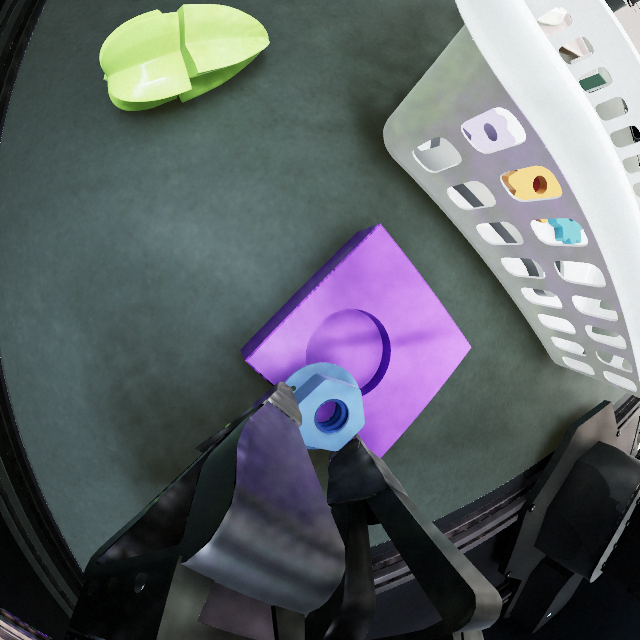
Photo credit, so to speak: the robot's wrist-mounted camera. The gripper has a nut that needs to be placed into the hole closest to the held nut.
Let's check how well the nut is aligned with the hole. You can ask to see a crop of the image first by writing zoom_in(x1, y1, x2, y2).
zoom_in(100, 220, 420, 540)
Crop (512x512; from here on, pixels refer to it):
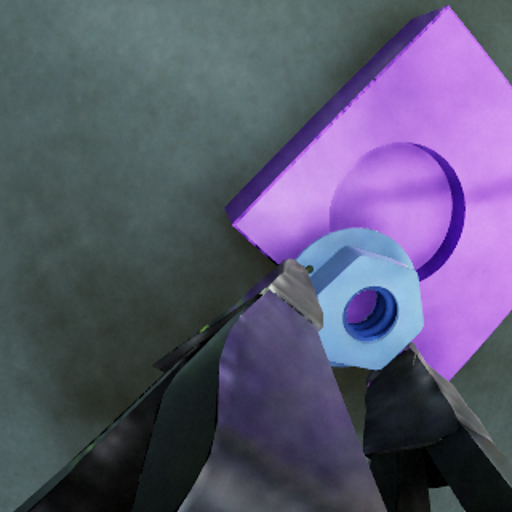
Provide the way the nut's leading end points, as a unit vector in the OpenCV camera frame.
[-0.36, -0.05, 0.93]
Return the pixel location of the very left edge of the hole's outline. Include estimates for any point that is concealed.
(329, 222)
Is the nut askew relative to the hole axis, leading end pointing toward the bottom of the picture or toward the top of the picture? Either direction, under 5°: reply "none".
none
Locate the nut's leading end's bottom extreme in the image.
(351, 363)
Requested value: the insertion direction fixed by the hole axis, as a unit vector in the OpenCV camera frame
[-0.32, -0.08, 0.95]
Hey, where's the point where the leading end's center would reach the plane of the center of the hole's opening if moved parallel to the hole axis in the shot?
(334, 282)
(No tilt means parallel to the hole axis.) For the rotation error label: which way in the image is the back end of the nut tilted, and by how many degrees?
Right, 2.8°
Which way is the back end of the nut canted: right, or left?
It's canted right.
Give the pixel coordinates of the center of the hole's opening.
(401, 217)
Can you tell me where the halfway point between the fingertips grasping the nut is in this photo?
(346, 313)
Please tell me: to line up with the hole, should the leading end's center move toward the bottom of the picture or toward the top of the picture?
up
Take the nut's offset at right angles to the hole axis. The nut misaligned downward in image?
Yes
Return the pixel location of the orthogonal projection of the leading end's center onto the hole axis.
(422, 226)
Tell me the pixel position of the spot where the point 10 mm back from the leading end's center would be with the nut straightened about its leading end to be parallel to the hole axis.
(364, 313)
